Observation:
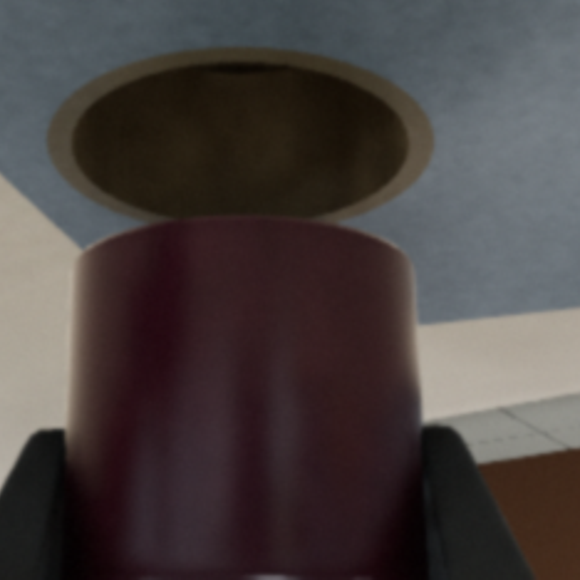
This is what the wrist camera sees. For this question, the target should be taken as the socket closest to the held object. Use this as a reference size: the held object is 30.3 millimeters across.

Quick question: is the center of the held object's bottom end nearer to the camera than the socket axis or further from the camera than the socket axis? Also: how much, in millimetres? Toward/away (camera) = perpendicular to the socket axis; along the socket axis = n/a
nearer, 0.6 mm
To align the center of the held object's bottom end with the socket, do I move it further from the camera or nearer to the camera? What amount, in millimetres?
further, 0.6 mm
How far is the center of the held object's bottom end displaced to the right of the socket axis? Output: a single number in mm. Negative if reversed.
0.2
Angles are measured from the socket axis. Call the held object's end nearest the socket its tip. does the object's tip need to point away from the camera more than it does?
yes
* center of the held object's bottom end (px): (241, 274)
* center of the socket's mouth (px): (239, 153)
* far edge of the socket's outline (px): (239, 225)
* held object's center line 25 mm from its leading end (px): (244, 575)
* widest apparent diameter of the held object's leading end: 344 px
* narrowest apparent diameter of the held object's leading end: 108 px
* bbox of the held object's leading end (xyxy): [70, 213, 414, 321]
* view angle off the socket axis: 61°
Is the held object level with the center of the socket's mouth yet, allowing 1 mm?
no
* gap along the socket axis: 12.6 mm
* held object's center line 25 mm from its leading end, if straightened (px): (241, 571)
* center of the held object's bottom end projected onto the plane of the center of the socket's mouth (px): (241, 150)
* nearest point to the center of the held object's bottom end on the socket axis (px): (239, 276)
